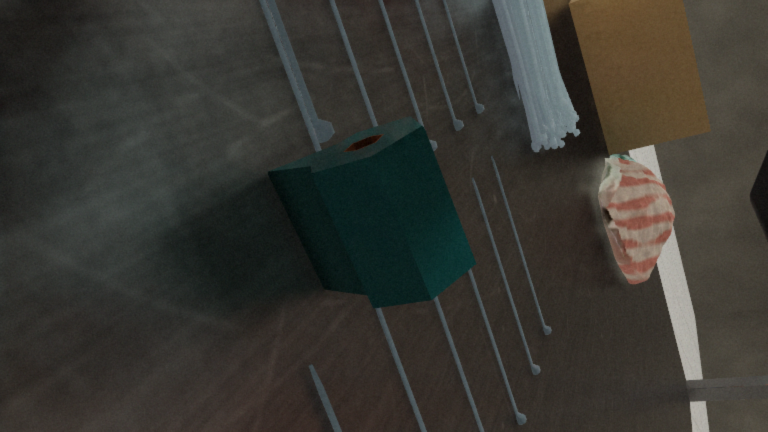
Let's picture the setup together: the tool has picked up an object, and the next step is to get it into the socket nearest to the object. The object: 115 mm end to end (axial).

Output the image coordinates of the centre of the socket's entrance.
(363, 143)
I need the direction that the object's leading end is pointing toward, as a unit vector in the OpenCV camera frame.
[0.31, 0.88, 0.36]
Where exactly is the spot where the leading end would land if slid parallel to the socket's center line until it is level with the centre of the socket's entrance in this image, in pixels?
(333, 153)
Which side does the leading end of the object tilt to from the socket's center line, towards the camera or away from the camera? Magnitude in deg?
2° away
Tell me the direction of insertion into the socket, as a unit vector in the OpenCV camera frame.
[0.37, 0.87, 0.33]
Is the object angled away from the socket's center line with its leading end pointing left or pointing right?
left
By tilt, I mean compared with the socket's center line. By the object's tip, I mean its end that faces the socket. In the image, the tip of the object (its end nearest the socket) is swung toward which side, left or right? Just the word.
left
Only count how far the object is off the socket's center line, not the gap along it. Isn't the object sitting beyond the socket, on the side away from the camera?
Yes
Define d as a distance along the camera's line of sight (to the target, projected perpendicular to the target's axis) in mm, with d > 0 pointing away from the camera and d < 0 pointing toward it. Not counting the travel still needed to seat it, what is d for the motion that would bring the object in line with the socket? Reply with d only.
-3
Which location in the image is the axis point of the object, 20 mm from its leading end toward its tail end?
(298, 60)
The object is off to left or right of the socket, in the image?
Left
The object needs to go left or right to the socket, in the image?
Right
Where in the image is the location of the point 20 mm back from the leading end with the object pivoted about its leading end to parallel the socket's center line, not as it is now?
(292, 62)
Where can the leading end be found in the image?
(327, 140)
